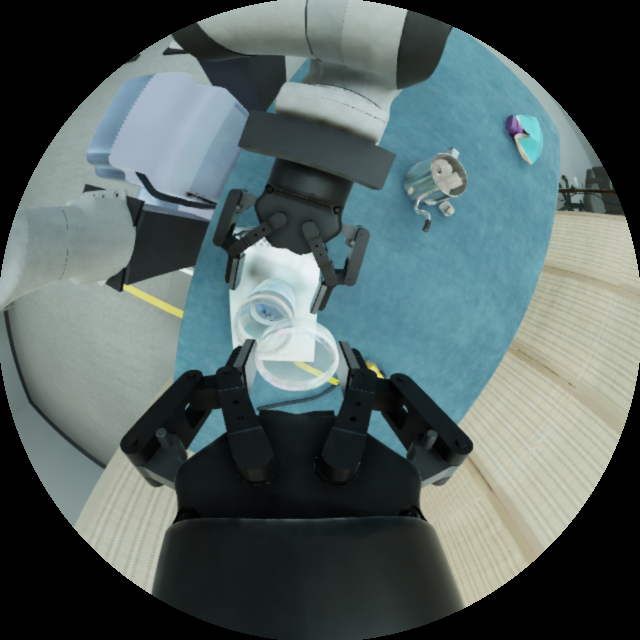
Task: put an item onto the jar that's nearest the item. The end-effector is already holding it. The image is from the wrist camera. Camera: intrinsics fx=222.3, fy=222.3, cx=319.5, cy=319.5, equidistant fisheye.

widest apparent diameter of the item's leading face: 80 px
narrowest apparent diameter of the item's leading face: 63 px
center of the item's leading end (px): x=296, y=353
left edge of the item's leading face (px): x=257, y=345
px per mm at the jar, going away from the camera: 1.1
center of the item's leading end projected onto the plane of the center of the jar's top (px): x=297, y=332
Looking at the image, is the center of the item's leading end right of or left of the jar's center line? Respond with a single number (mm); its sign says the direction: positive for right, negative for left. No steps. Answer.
29.6
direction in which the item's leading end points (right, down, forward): [-0.07, -0.49, 0.87]
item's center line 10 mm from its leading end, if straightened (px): x=296, y=360
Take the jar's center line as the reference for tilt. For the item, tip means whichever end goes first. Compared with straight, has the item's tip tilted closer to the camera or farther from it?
Closer to the camera.
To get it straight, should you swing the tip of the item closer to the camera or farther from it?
farther
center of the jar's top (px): x=261, y=330
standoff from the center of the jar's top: 37.9 mm
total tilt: 10 degrees
